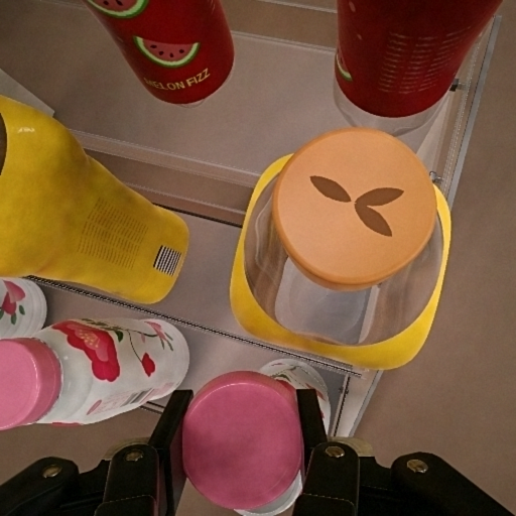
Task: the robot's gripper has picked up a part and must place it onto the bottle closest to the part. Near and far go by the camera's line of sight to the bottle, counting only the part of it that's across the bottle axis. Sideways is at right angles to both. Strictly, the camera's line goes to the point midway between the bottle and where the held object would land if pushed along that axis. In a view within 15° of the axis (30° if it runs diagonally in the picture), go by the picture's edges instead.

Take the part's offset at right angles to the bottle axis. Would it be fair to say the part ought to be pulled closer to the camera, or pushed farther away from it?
pushed
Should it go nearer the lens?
No
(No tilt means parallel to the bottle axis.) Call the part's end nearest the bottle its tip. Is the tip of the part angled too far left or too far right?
Too far left
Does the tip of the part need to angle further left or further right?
Further right
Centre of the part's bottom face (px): [243, 433]
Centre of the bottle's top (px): [257, 472]
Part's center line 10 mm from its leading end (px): [241, 442]
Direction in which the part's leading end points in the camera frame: [0.04, 0.12, 0.99]
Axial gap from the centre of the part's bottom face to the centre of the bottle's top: 35 mm
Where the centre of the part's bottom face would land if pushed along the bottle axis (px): [257, 414]
